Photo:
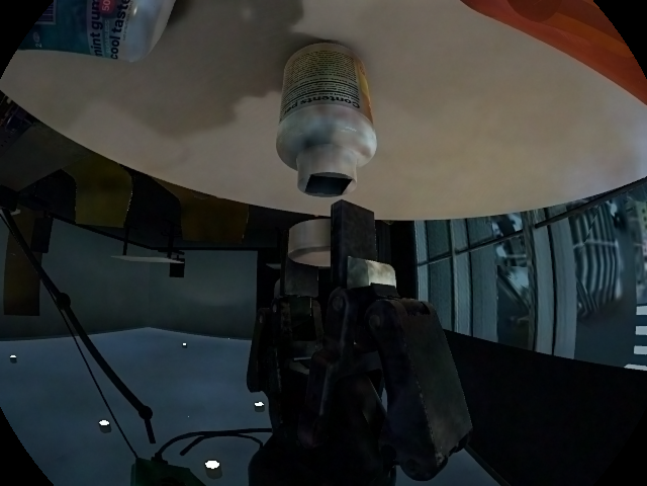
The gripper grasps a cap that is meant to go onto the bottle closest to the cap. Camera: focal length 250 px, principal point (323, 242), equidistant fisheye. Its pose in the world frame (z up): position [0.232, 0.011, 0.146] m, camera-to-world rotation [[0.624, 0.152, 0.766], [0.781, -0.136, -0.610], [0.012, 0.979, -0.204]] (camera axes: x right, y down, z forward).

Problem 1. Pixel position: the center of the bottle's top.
(327, 186)
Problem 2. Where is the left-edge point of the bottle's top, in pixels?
(297, 186)
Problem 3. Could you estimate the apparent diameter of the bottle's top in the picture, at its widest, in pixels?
60 px
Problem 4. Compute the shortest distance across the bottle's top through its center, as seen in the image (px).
25 px
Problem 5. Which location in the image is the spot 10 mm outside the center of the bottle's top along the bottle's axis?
(327, 204)
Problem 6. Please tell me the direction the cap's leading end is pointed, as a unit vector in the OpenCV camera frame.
[0.02, -0.95, 0.31]
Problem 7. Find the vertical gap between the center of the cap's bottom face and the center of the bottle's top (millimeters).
24 mm
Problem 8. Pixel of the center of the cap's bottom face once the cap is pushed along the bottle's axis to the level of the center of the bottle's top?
(326, 191)
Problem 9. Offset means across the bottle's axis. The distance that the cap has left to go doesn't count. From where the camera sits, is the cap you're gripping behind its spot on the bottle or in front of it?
Behind
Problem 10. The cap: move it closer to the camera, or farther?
Closer
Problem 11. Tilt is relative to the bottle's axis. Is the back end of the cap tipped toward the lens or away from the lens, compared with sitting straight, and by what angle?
Toward the lens, 6°
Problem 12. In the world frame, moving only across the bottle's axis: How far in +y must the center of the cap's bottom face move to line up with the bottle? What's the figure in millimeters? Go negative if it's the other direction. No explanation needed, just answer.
5
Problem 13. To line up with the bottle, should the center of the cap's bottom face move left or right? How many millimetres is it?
0 mm
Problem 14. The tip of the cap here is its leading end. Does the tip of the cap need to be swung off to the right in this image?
No.
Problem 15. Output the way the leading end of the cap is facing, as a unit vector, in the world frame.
[0.11, -0.05, -0.99]
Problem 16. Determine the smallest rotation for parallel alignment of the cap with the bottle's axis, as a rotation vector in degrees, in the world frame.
[3, 6, 0]
